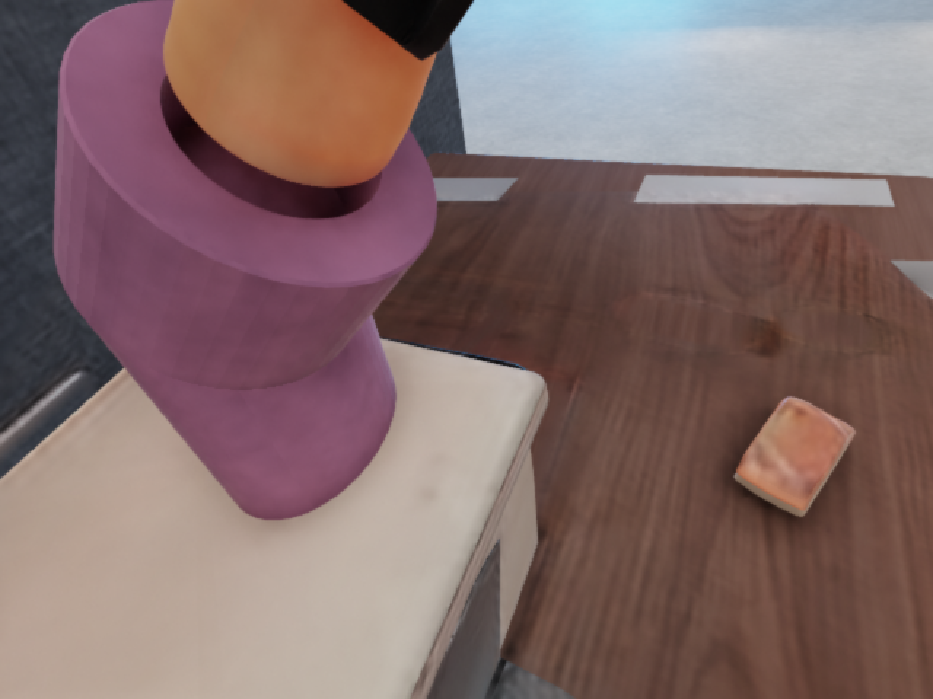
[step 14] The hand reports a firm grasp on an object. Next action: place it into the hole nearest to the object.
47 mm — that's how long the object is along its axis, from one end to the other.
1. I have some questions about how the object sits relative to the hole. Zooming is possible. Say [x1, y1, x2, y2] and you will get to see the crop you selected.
[60, 0, 470, 410]
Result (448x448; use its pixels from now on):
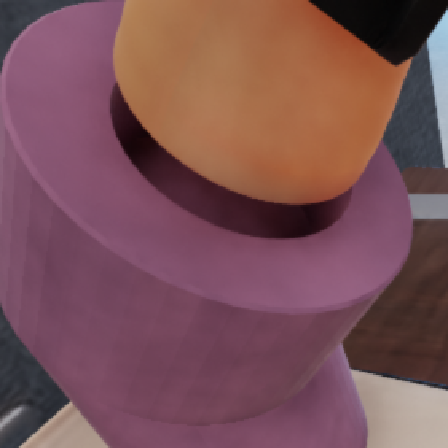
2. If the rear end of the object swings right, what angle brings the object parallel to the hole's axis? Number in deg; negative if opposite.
-1
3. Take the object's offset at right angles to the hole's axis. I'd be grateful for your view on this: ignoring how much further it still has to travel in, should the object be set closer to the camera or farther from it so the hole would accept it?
farther
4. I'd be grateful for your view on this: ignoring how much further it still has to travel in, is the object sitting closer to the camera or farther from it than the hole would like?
closer
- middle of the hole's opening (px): (244, 145)
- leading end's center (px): (251, 112)
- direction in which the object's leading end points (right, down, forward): [-0.55, 0.46, 0.69]
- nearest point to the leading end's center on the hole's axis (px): (260, 107)
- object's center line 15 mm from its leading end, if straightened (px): (288, 22)
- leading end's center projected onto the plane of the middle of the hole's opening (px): (235, 150)
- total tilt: 1 deg
